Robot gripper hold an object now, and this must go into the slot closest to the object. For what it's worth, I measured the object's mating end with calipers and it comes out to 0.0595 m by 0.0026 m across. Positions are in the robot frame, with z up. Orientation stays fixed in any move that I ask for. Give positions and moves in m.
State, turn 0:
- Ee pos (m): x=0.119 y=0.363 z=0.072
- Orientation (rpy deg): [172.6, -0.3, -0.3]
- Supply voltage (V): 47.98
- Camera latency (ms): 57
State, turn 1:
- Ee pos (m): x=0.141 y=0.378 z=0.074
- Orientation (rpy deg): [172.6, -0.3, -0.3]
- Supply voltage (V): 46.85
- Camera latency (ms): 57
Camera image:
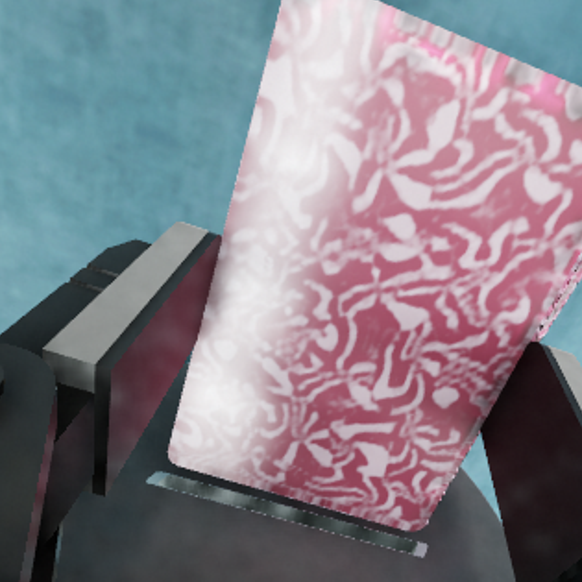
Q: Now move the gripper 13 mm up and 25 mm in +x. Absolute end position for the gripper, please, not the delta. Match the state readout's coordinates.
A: x=0.166 y=0.378 z=0.087

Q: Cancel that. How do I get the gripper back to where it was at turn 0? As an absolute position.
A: x=0.119 y=0.363 z=0.072
